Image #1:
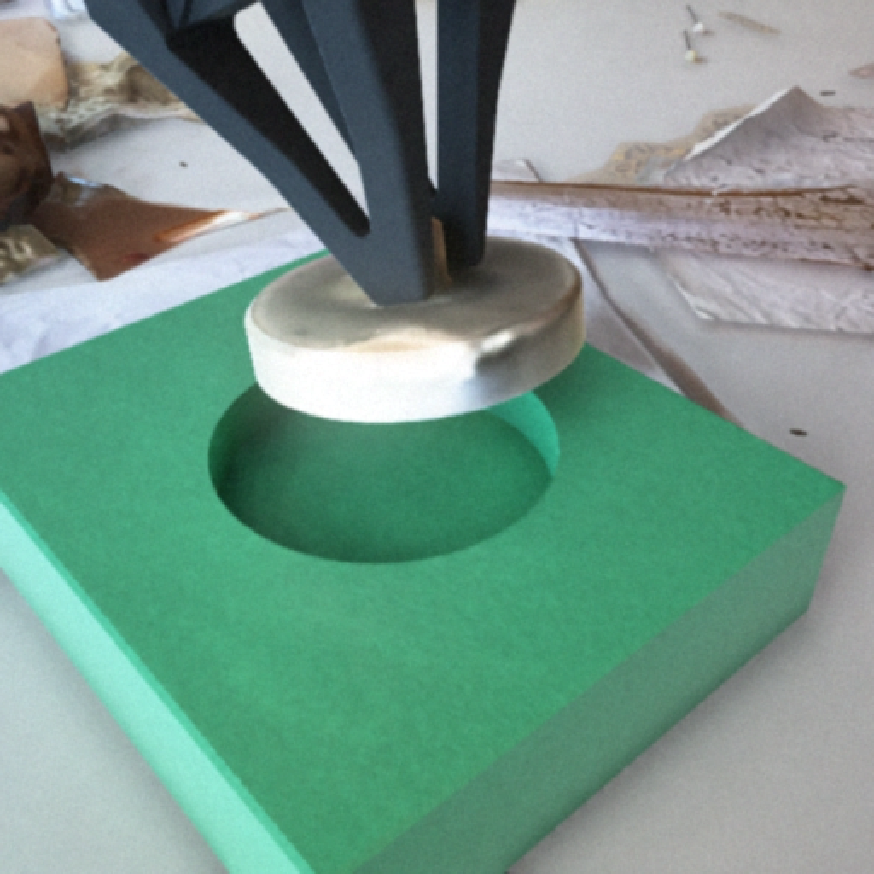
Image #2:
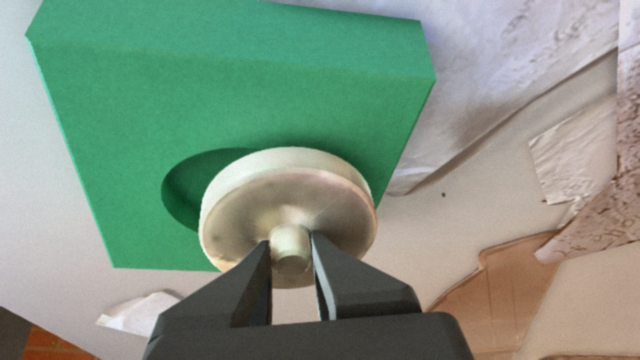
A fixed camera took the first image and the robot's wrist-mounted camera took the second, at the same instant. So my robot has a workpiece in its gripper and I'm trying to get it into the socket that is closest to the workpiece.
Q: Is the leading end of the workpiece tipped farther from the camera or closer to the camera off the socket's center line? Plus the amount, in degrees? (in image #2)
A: farther, 11 deg

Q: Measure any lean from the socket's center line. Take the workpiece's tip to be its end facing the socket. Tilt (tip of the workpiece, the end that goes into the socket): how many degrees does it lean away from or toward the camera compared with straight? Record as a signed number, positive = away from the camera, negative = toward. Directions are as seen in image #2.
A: 11°

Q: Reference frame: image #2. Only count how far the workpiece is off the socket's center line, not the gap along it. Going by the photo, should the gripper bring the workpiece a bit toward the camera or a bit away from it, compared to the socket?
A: A bit away from the camera, 7.9 mm.

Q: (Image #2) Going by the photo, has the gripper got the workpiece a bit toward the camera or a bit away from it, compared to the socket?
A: A bit toward the camera, 7.9 mm.
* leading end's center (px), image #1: [420, 348]
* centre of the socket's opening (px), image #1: [384, 439]
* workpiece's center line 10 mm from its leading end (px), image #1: [414, 304]
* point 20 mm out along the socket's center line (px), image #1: [380, 357]
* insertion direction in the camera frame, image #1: [0.01, 0.79, 0.61]
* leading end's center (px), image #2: [288, 212]
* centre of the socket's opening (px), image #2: [246, 201]
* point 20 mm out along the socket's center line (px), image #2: [243, 242]
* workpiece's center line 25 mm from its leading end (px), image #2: [291, 260]
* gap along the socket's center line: 10.1 mm
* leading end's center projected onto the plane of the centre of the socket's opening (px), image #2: [288, 192]
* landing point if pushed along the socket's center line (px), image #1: [420, 388]
